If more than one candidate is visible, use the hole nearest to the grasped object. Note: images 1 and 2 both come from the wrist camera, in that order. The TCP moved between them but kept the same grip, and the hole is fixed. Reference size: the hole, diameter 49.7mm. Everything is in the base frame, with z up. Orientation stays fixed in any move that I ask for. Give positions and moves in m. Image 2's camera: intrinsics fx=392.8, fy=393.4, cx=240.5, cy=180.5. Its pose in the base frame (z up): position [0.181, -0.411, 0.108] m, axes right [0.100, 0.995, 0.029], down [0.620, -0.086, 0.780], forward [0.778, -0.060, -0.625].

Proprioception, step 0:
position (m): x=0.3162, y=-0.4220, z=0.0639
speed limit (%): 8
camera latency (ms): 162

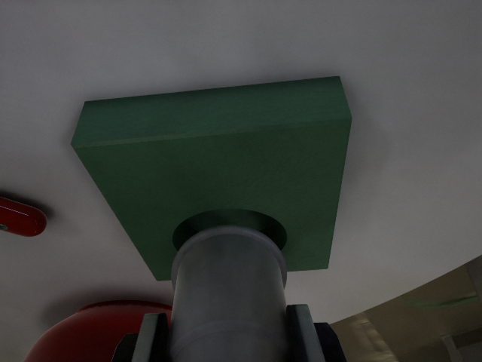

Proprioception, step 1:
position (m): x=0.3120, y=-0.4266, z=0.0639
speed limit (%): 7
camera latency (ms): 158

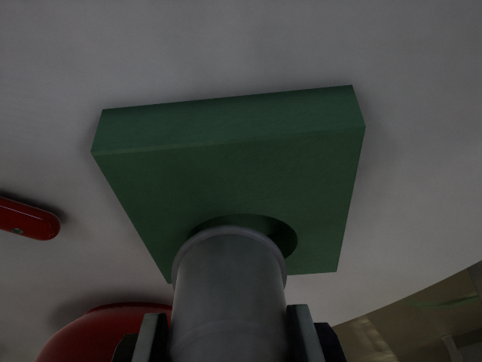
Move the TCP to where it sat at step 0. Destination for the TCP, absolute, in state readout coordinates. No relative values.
x=0.3162, y=-0.4220, z=0.0639
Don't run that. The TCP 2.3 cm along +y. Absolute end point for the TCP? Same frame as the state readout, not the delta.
x=0.3120, y=-0.4036, z=0.0639
